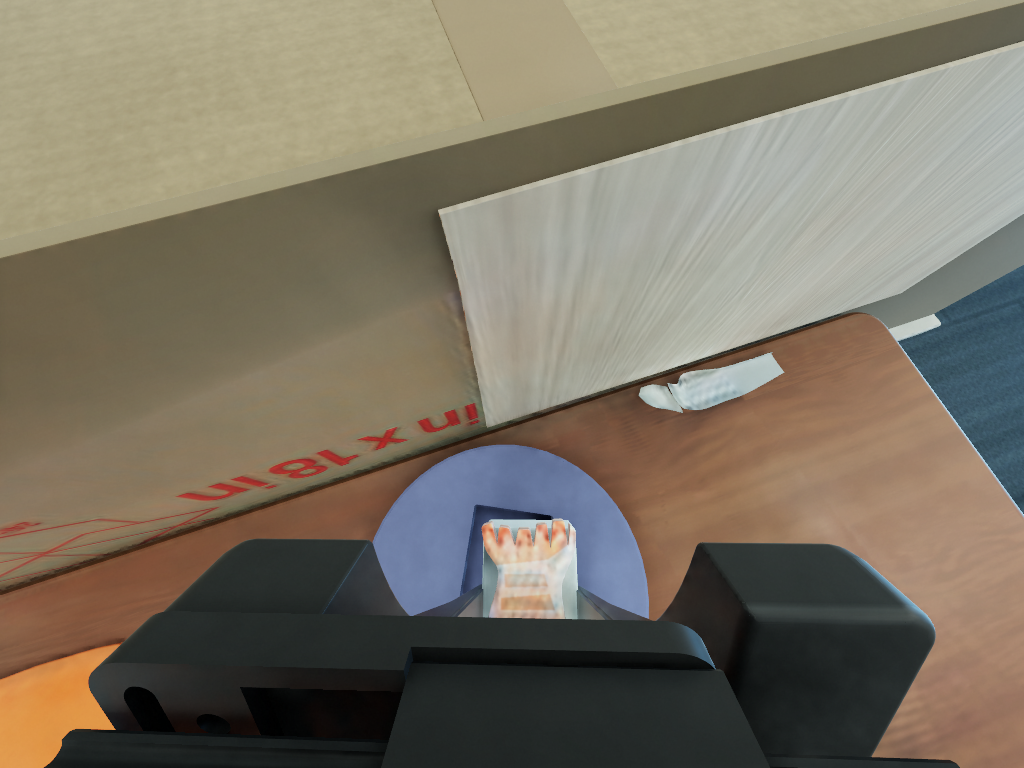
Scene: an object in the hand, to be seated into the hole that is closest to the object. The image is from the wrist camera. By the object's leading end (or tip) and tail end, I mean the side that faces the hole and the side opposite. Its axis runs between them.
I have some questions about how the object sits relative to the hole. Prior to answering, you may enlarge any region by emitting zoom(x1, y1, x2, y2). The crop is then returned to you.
zoom(300, 378, 690, 768)
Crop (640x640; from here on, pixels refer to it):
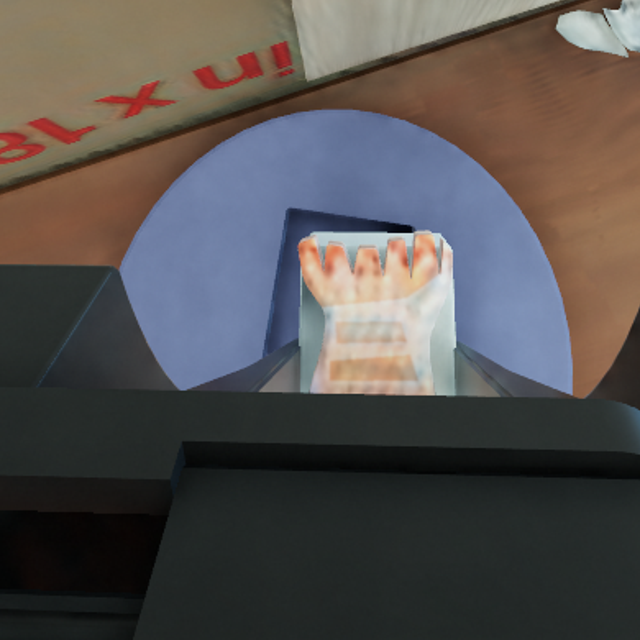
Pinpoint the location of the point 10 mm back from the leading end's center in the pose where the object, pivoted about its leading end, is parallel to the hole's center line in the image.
[378, 378]
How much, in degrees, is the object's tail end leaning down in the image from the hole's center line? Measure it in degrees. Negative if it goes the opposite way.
4.6
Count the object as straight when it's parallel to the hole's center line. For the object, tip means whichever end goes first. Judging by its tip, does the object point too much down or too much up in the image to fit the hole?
up
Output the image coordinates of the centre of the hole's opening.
[334, 346]
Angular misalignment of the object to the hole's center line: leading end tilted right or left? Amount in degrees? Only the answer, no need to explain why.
1.6° right
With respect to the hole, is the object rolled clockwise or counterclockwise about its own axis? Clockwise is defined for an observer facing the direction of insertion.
counterclockwise
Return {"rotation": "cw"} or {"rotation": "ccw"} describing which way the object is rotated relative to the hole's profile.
{"rotation": "ccw"}
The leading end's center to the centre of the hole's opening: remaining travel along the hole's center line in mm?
Can't tell exactly when looking along the axis: roughly 5 to 24 mm. A side view would help.
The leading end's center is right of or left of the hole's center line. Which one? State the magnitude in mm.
11.7 mm right
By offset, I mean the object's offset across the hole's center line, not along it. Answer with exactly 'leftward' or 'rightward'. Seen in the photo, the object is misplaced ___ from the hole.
rightward
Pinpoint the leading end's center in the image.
[376, 367]
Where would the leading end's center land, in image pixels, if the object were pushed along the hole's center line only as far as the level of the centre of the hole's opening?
[375, 354]
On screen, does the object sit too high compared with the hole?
No
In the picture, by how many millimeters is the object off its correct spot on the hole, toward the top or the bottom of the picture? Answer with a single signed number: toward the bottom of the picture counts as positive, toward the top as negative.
+2.0 mm
